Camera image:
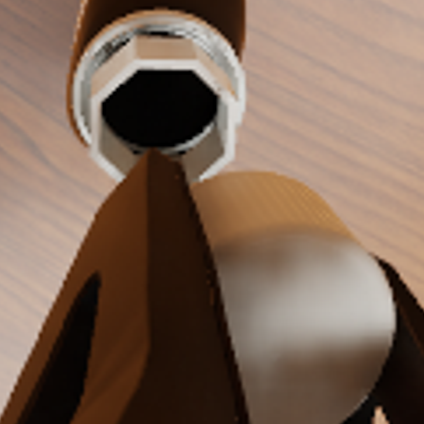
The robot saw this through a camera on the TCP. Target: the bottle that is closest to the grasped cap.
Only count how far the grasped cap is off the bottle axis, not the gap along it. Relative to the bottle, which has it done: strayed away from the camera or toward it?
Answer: away
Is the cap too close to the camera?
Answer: No.
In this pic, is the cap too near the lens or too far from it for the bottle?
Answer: Too far
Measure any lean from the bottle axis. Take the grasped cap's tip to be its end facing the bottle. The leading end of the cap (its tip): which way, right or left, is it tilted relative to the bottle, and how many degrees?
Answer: Left, 8°
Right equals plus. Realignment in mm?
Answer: -6.4 mm
